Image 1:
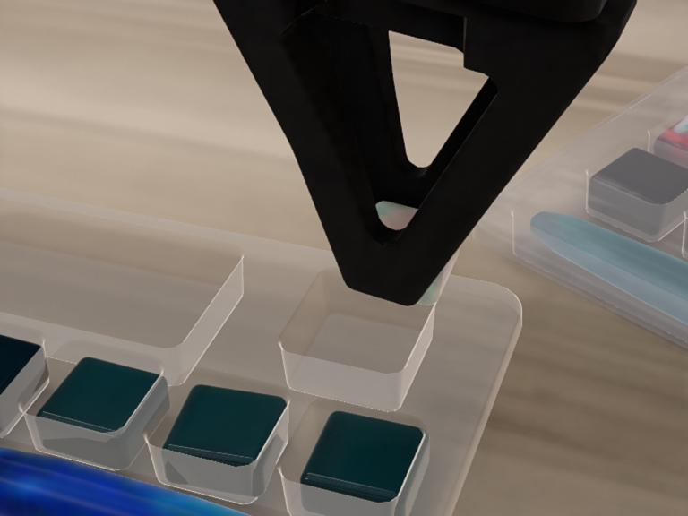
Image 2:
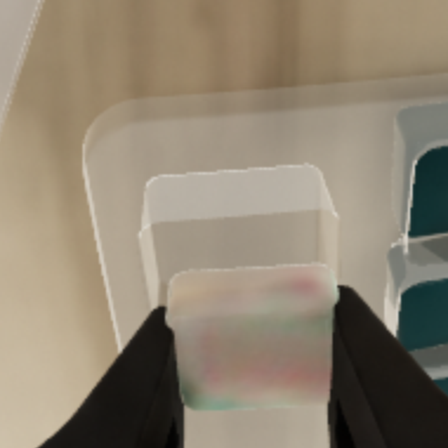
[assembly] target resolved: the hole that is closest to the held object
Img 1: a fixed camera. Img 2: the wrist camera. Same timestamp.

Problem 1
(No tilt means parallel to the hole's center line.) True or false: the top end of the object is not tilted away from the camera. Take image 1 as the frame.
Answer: False

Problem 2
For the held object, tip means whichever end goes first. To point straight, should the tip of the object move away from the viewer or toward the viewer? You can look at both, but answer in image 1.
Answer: away

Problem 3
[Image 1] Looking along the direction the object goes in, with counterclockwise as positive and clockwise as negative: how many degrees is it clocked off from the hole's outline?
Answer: 2.2°

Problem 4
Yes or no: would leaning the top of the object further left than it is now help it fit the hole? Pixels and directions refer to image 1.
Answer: yes

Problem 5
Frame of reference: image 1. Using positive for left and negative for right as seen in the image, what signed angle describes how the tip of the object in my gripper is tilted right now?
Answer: 7.3°

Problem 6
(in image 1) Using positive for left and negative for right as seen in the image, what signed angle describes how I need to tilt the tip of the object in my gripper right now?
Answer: -7.3°

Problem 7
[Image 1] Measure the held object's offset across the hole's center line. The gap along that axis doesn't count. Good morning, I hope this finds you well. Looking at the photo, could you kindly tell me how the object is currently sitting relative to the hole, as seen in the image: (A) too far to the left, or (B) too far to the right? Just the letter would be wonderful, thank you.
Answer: B

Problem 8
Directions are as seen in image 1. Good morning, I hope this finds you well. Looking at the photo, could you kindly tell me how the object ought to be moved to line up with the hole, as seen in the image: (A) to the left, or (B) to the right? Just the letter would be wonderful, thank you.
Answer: A

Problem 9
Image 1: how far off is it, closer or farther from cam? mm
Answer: closer, 3.8 mm

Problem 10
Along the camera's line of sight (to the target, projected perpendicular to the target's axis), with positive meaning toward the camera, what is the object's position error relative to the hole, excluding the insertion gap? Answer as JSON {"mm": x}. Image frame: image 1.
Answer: {"mm": 3.8}
